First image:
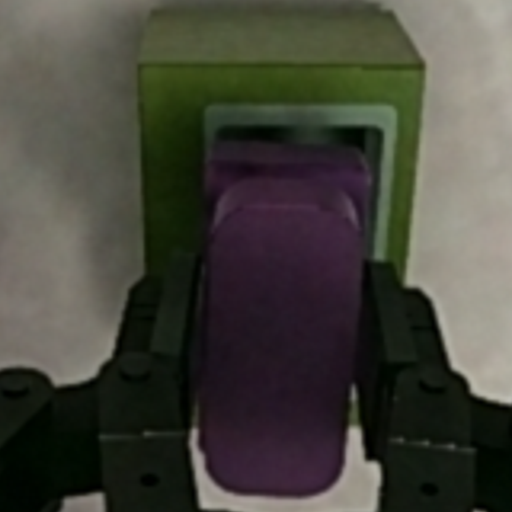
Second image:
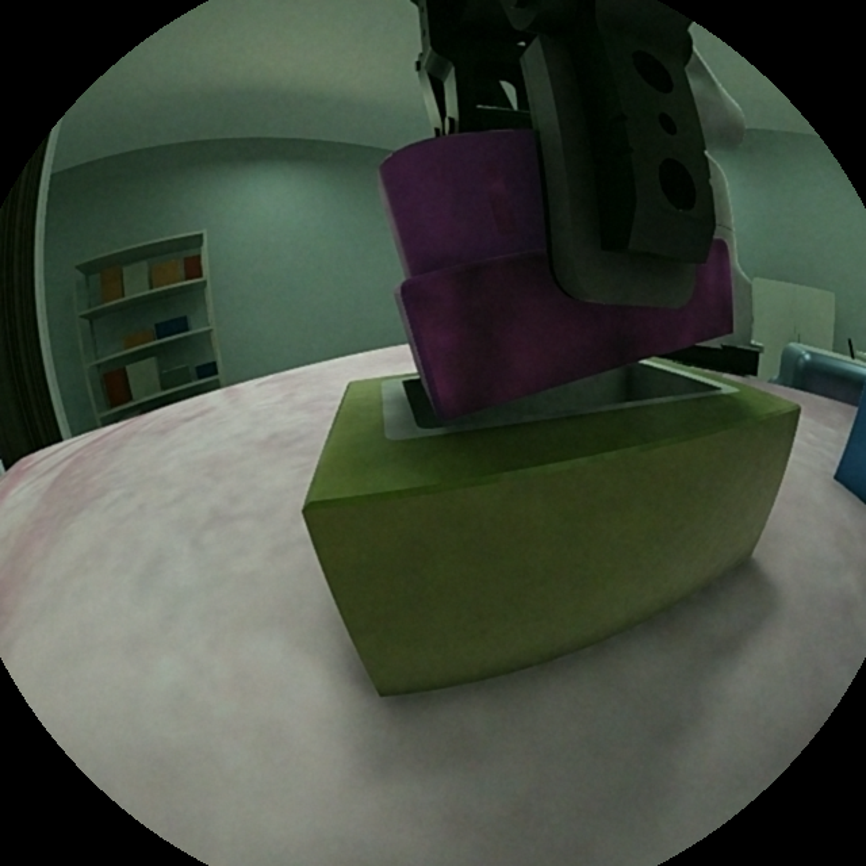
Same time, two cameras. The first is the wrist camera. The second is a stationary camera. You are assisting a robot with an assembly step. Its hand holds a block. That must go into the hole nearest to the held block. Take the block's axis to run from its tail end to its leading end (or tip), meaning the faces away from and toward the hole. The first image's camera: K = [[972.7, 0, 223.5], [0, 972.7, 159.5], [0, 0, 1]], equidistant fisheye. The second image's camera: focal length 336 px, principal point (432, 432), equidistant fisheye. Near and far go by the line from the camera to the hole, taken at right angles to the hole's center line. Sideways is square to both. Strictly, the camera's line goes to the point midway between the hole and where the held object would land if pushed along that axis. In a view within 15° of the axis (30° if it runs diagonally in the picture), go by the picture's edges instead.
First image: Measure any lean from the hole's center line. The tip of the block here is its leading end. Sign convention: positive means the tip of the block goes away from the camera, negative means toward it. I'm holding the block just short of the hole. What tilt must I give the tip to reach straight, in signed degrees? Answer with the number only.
-11

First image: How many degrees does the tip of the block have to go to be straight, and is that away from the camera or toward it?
11°, toward the camera

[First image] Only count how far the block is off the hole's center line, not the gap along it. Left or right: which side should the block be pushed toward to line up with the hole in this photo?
right

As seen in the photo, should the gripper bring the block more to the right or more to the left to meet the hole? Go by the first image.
It should bring it more to the right.

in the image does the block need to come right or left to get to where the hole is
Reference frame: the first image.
right
